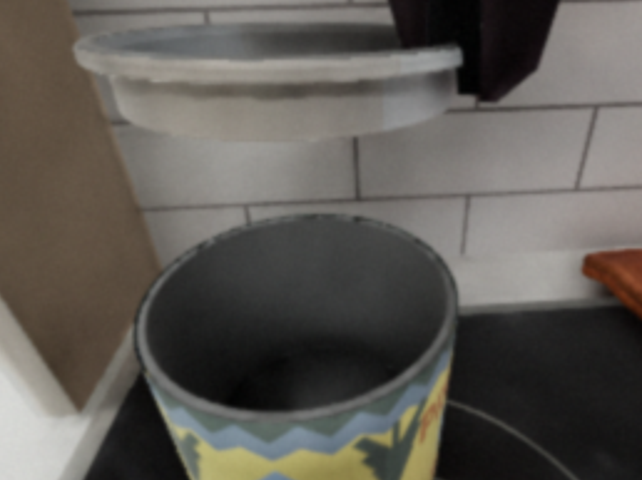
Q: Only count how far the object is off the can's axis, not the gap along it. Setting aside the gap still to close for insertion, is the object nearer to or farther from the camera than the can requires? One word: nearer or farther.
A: farther

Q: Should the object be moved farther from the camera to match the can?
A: No

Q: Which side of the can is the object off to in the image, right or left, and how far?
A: Right, 2.6 mm
